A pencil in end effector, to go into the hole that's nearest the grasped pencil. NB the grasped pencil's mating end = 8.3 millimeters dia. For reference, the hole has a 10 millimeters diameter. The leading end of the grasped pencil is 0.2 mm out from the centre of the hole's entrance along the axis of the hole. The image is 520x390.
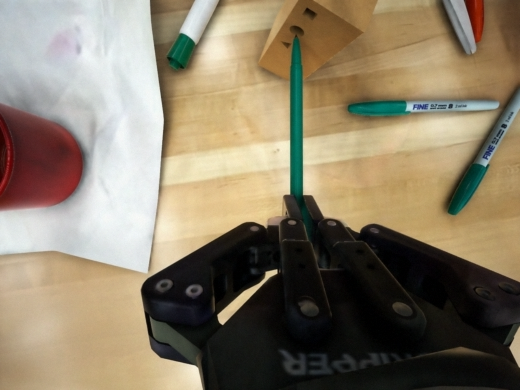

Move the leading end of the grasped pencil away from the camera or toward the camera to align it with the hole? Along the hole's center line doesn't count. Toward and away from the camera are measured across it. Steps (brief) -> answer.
Leading end at (296, 34), hole at (296, 31)
Gap along the axis ≈ 0.2 mm
Pushed straight in, it lands at (296, 34)
Its miss has a component of 3.0 px away from the camera
Scale that way ≈ 0.91 px/mm
Offset = 3.0 / 0.91 = 3.3 mm
Final answer: toward
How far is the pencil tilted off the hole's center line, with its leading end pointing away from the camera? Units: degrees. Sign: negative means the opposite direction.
5
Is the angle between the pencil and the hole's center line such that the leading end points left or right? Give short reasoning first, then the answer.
Leading end at (296, 34)
50 mm back along its center line: (296, 109)
If it were straight, that would be at (268, 105)
The difference has a component of 27.3 px right
At about 1.52 px/mm, that's 27.3 / 1.52 = 18.0 mm
Its tail end leans asin(18.0 / 50) = 21° that way, so its leading end points left
Final answer: left
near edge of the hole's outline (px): (298, 26)
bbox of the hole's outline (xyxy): [289, 25, 304, 36]
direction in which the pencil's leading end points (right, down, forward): [0.00, -1.00, 0.03]
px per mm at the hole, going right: 1.6
